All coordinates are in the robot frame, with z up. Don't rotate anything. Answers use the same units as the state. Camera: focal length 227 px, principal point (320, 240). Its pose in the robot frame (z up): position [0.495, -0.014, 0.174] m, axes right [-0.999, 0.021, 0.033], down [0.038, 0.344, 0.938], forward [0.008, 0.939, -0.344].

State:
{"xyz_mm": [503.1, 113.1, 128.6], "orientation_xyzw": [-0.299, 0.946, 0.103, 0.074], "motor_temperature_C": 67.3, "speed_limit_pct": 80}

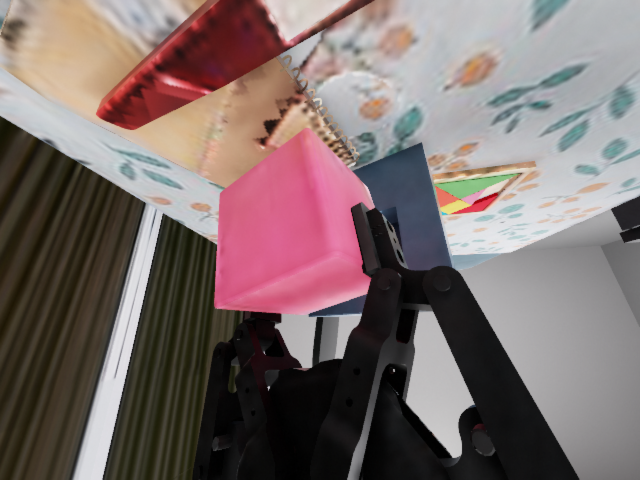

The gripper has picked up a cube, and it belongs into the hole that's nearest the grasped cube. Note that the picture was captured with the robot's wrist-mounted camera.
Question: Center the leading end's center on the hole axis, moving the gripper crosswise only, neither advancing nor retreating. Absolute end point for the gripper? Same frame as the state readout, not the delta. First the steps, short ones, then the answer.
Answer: Now at [503.1, 113.1, 128.6]
Move by [5.9, 3.7, -20.4]
x: 503.1 + 5.9 = 509.0
y: 113.1 + 3.7 = 116.8
z: 128.6 - 20.4 = 108.2
So: [509.0, 116.8, 108.2]

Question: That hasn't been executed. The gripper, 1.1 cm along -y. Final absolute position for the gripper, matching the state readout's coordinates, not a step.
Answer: [503.1, 102.1, 128.6]
